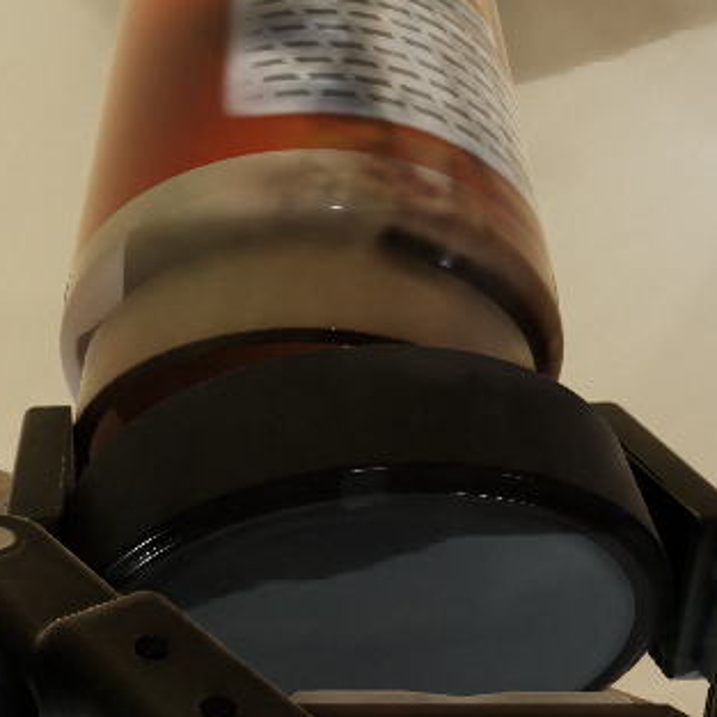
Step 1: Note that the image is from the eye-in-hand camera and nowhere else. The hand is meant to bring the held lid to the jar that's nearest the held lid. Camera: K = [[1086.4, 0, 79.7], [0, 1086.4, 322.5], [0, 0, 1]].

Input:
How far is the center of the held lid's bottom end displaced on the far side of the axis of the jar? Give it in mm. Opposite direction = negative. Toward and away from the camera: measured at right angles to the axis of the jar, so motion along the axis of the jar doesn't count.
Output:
-0.4
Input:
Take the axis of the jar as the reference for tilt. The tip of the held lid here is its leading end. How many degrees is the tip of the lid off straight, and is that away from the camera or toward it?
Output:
2°, away from the camera
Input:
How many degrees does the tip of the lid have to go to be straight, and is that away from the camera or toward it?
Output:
2°, toward the camera
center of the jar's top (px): (300, 483)
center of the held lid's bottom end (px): (336, 532)
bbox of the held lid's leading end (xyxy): [62, 343, 623, 664]
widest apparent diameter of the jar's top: 480 px
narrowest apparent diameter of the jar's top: 269 px
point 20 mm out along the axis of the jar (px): (300, 613)
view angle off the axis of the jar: 56°
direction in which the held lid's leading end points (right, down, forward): [0.00, -0.71, 0.71]
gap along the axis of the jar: 8.1 mm
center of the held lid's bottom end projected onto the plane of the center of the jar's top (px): (334, 482)
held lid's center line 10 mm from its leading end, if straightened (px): (337, 599)
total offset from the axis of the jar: 4.8 mm
